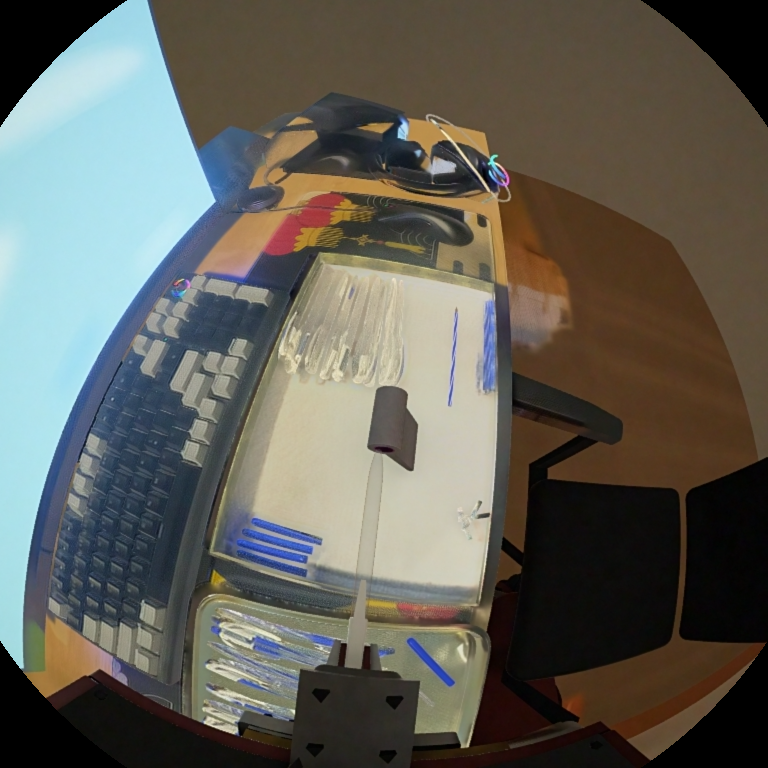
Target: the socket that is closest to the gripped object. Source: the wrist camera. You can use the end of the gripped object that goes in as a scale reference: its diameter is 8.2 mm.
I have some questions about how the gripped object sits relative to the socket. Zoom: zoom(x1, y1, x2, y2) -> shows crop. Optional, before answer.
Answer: zoom(330, 410, 430, 510)
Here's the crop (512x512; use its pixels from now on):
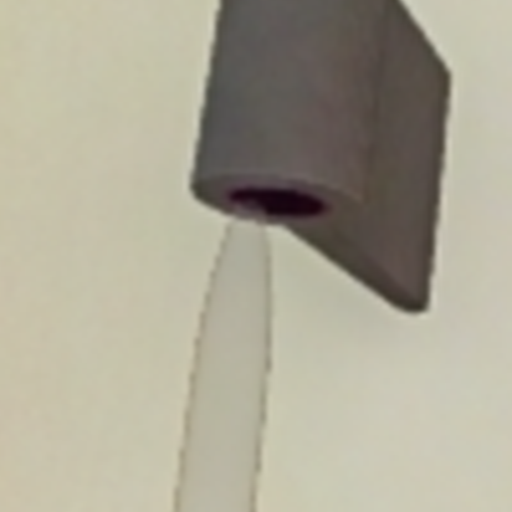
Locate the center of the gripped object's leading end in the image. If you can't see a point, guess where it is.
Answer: (249, 207)
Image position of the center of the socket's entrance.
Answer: (277, 202)
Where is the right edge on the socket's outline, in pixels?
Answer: (325, 209)
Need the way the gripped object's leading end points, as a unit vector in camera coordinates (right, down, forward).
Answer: [0.10, -0.77, 0.63]
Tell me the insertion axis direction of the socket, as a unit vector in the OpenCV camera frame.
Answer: [0.13, -0.87, 0.47]
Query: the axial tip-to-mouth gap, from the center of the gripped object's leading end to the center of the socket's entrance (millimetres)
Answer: 2 mm
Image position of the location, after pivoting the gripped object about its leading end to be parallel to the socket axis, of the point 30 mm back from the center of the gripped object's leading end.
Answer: (214, 451)
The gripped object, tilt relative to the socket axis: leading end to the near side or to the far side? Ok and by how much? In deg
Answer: Far side, 11 degrees
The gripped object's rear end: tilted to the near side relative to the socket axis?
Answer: Yes
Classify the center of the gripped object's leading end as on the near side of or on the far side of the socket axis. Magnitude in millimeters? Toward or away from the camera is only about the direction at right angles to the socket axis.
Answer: Hard to tell from this view: somewhere between 8 mm to the near side and 2 mm to the far side. A closer look or another angle would help.
